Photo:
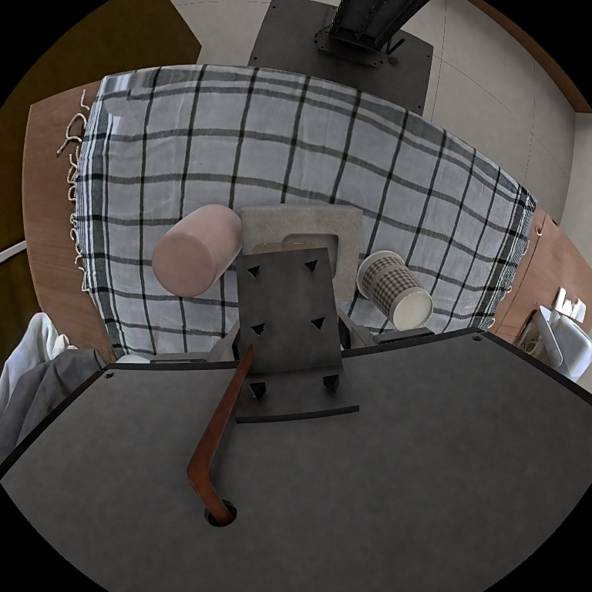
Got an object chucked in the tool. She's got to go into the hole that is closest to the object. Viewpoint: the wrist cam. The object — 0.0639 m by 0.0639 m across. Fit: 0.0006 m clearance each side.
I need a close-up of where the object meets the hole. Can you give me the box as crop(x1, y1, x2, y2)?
crop(160, 120, 390, 350)
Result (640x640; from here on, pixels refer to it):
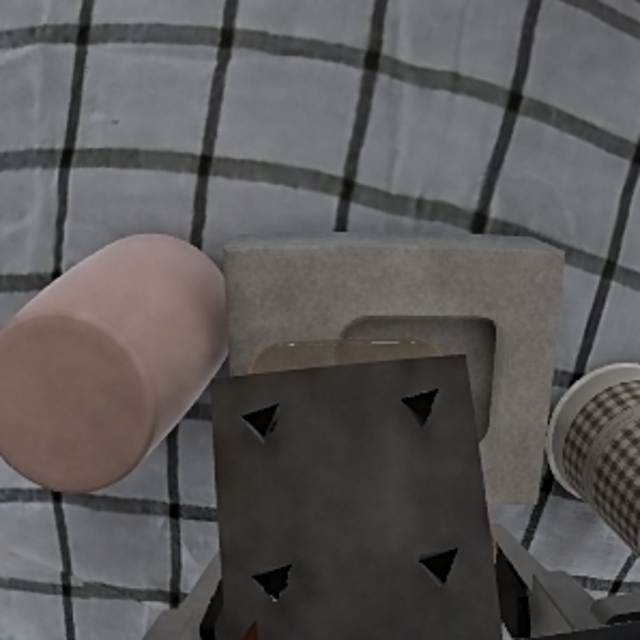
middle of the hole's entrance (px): [422, 399]
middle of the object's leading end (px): [349, 427]
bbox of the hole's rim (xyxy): [334, 315, 512, 477]
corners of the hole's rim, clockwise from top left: [334, 315], [512, 317], [498, 475], [336, 477]
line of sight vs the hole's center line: 21°
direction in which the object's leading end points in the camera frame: [-0.08, -0.54, 0.84]
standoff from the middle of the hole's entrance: 29.1 mm
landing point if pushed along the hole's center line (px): [347, 398]
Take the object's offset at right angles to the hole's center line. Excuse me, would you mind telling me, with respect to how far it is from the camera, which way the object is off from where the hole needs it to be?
Too near the camera
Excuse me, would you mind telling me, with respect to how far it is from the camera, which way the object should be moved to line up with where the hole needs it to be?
Farther from the camera
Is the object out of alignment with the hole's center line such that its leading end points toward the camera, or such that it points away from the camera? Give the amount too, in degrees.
toward, 5°
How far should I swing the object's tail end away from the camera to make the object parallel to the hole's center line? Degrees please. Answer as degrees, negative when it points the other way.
-5
